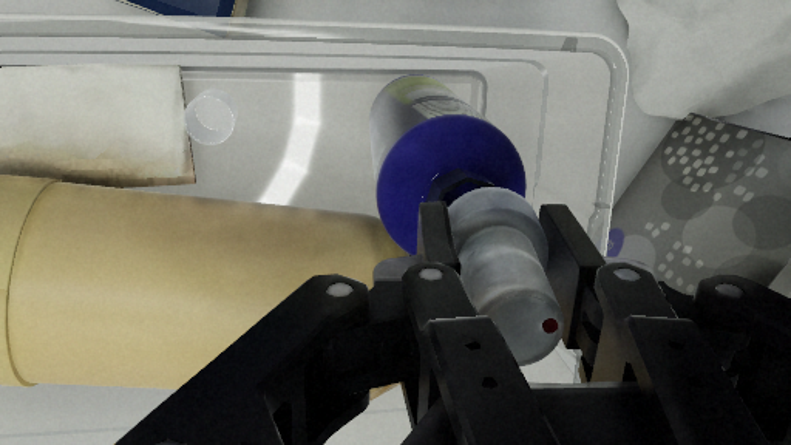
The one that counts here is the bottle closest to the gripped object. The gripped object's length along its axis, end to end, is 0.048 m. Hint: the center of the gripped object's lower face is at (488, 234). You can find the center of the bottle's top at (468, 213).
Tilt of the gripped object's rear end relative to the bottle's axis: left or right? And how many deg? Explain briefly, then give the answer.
Leading end at (488, 234)
30 mm back along its center line: (510, 287)
If it were straight, that would be at (525, 277)
The difference has a component of 14.2 px left
At about 4.2 px/mm, that's 14.2 / 4.2 = 3.4 mm
Its rear end leans asin(3.4 / 30) = 7° that way, so its leading end points right
Answer: left, 7°

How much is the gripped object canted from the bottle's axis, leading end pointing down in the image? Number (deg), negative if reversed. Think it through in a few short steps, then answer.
Leading end at (488, 234)
30 mm back along its center line: (510, 287)
If it were straight, that would be at (525, 277)
The difference has a component of 9.9 px down in the image
At about 4.02 px/mm, that's 9.9 / 4.02 = 2.5 mm
Its rear end leans asin(2.5 / 30) = 5° that way, so its leading end points up in the image
Answer: -5

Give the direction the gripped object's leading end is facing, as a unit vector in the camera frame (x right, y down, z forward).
[-0.04, -0.39, 0.92]

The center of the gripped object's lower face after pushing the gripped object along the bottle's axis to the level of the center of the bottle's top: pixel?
(469, 213)
